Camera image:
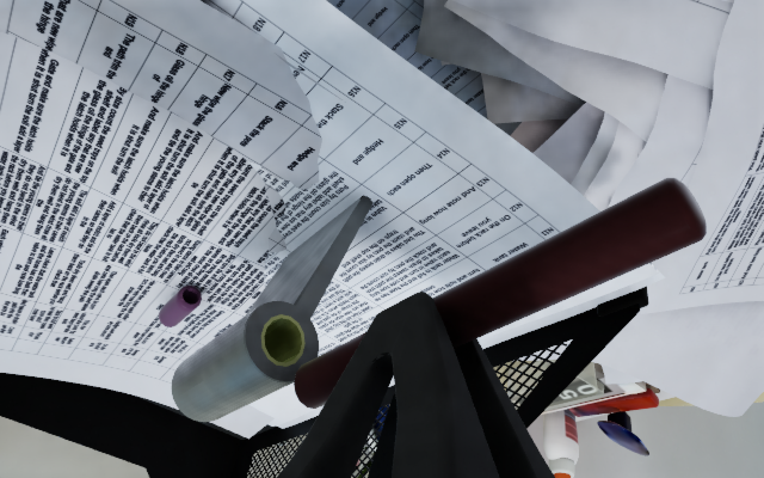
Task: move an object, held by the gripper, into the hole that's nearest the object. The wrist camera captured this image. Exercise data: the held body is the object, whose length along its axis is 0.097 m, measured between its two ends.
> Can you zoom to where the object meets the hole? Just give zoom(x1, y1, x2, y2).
zoom(200, 228, 450, 478)
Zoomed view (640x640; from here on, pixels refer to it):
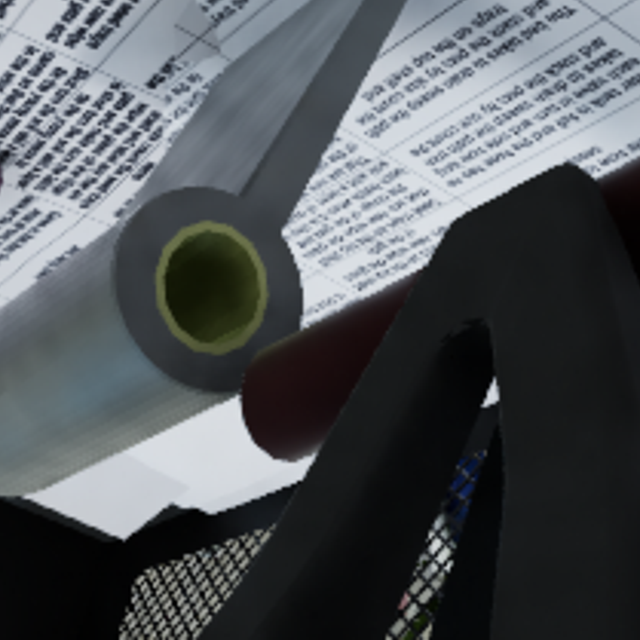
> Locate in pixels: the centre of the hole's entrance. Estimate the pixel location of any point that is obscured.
[212, 286]
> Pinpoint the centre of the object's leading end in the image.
[274, 407]
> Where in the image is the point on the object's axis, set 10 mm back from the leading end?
[340, 375]
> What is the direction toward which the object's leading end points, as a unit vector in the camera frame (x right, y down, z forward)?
[-0.70, 0.44, 0.56]
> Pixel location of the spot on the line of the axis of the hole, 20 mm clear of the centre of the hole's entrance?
[314, 225]
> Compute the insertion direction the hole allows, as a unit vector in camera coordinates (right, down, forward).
[-0.60, 0.41, 0.69]
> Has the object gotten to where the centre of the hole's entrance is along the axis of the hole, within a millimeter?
No
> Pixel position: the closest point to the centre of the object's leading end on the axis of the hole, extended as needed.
[246, 266]
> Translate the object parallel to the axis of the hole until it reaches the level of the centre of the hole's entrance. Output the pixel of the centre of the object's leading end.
[238, 423]
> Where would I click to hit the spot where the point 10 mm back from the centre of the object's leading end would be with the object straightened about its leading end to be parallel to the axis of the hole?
[329, 382]
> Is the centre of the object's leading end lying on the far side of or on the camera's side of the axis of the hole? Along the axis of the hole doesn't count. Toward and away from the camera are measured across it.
Camera's side
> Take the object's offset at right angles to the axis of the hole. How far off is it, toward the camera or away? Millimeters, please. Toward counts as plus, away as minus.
+4.5 mm
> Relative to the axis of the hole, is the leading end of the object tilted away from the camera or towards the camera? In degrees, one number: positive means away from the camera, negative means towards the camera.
-9
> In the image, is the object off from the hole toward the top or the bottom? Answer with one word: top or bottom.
bottom
